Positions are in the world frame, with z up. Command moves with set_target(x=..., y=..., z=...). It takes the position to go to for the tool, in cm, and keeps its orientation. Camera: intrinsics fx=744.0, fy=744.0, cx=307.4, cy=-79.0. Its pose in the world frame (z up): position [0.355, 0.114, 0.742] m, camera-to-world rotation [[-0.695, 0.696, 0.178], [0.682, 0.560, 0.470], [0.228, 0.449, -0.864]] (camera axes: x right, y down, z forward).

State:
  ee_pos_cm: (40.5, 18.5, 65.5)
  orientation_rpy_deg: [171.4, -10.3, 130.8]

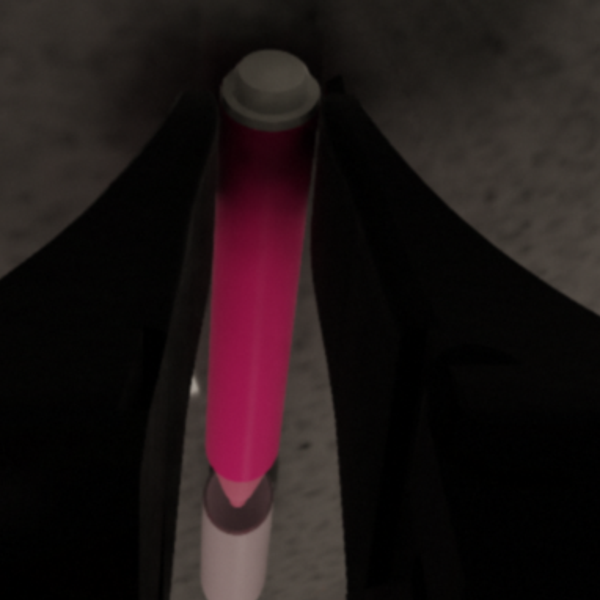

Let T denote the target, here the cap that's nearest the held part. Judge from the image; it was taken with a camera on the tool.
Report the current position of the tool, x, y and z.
(40.5, 18.5, 65.5)
